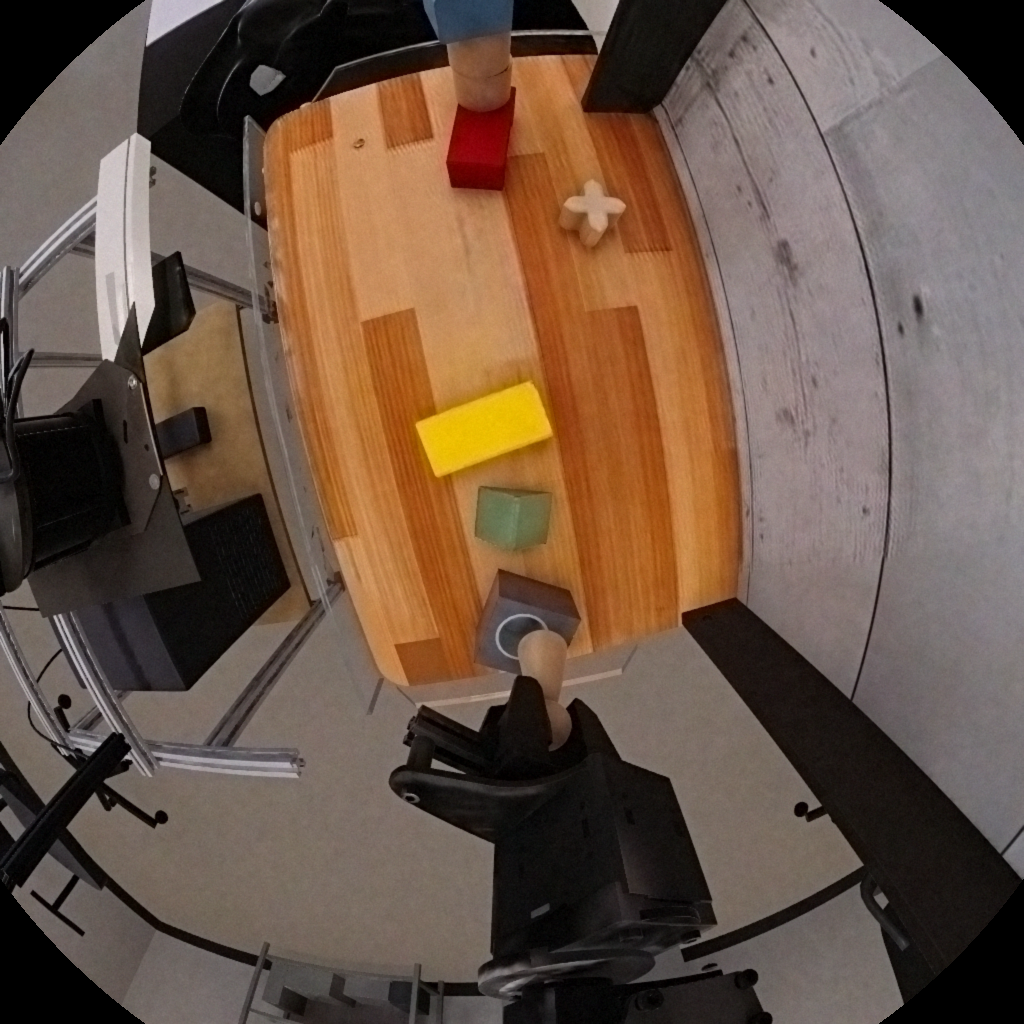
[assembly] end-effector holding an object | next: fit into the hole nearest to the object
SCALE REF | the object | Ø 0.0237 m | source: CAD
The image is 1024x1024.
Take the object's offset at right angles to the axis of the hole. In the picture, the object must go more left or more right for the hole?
More left

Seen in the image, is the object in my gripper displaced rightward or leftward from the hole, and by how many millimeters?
Rightward, 8.8 mm

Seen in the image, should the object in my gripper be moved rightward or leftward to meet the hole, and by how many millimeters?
Leftward, 8.8 mm

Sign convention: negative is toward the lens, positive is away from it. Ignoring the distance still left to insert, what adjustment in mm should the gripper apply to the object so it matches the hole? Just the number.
1.9

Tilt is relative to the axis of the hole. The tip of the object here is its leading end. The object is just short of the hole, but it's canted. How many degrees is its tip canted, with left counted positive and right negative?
-5°

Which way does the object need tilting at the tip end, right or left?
Left

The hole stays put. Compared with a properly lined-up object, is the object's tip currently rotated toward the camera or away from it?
The tip is rotated 3° toward the camera.
